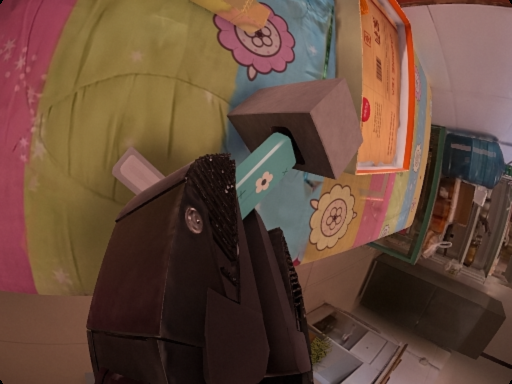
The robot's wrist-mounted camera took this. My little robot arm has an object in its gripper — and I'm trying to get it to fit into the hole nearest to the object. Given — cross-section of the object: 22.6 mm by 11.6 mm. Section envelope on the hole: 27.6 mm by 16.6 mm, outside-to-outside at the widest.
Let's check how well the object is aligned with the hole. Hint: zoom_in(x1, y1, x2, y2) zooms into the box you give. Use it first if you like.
zoom_in(230, 120, 330, 220)
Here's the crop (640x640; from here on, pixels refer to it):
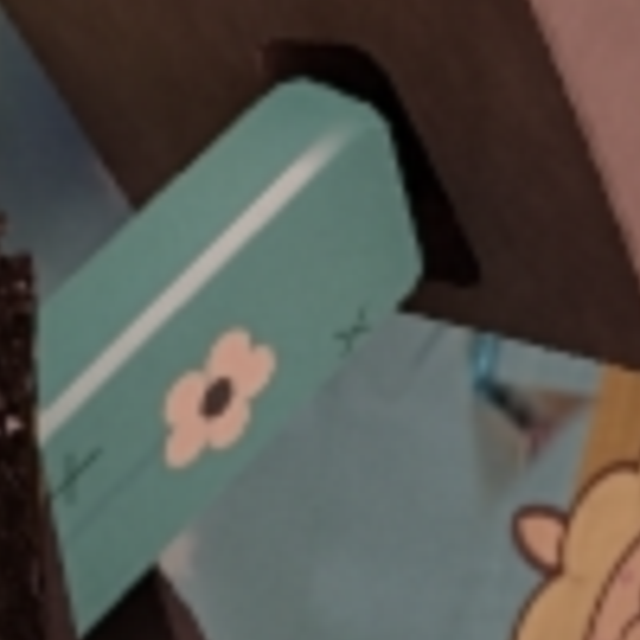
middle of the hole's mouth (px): [369, 166]
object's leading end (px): [366, 171]
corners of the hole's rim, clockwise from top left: [241, 39], [373, 44], [493, 294], [366, 266]
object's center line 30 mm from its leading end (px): [135, 402]
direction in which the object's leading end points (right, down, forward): [0.68, -0.70, 0.23]
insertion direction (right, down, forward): [0.65, -0.71, 0.27]
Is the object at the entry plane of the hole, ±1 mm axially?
yes
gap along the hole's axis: 0.5 mm
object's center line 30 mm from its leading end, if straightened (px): [145, 406]
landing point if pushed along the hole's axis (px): [370, 168]
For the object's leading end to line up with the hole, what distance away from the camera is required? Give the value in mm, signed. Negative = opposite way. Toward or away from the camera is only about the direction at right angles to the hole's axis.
-0.2
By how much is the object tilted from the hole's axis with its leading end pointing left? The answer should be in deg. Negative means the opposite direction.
-2
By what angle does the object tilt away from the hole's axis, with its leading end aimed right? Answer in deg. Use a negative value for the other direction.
2
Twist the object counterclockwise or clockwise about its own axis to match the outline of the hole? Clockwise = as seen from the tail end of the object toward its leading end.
counterclockwise
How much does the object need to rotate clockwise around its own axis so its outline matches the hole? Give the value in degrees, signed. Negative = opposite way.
-16
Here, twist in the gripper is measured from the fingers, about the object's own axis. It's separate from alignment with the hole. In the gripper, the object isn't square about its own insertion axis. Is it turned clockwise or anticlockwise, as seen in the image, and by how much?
clockwise, 12°
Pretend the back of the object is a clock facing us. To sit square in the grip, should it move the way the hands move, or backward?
It should move backward, 12°.
